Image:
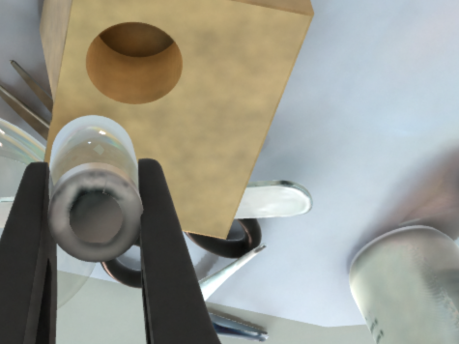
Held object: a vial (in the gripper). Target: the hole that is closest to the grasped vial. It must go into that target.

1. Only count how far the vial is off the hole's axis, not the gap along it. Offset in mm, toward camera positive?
-2.7 mm

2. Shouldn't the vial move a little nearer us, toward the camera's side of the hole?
Yes

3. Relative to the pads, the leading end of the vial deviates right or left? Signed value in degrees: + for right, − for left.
-3

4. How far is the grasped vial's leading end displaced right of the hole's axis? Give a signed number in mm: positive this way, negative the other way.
-6.2

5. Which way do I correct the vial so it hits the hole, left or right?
right

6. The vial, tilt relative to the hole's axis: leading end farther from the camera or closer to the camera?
Farther

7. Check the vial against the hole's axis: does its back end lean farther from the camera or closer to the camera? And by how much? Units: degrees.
24 deg closer

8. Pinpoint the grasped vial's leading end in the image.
(92, 155)

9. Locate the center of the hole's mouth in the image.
(133, 64)

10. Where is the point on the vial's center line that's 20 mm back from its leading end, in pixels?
(94, 188)

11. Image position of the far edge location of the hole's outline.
(128, 103)

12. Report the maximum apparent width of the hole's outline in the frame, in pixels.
97

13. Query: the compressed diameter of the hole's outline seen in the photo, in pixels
82

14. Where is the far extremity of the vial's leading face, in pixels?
(89, 195)

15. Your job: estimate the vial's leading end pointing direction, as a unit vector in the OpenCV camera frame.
[-0.01, -0.22, 0.98]

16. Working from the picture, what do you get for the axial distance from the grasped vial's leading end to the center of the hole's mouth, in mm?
30.0

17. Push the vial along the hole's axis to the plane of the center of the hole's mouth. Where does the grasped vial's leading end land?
(105, 71)
